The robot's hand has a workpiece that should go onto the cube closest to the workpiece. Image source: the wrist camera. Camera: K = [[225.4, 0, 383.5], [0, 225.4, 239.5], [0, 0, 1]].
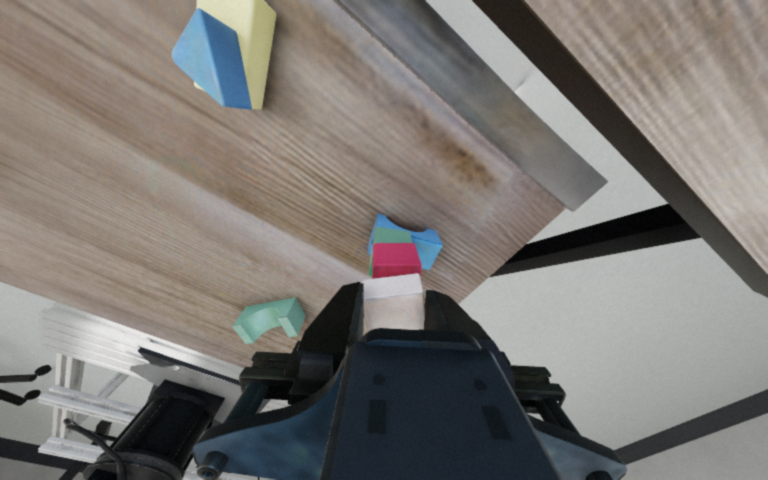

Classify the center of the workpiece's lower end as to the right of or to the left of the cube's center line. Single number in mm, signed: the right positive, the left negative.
-1.8
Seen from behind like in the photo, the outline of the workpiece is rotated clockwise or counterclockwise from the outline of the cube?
counterclockwise
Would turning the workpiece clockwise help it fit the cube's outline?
Yes.
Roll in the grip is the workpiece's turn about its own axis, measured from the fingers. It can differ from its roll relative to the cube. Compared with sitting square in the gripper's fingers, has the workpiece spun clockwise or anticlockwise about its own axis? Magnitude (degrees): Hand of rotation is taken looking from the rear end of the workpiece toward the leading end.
Anticlockwise, 11.5°
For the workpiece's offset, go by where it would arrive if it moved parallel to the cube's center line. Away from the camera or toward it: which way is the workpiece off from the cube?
toward
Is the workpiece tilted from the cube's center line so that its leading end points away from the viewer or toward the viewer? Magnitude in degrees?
Toward, 1.7°
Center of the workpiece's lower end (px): [393, 296]
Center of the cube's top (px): [395, 285]
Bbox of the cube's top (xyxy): [372, 264, 422, 304]
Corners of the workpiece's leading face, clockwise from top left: [361, 279], [419, 272], [423, 312], [371, 317]
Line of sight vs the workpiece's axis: 43.4°
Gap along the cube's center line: 14.9 mm
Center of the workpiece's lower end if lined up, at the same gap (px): [397, 302]
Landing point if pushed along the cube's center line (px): [392, 279]
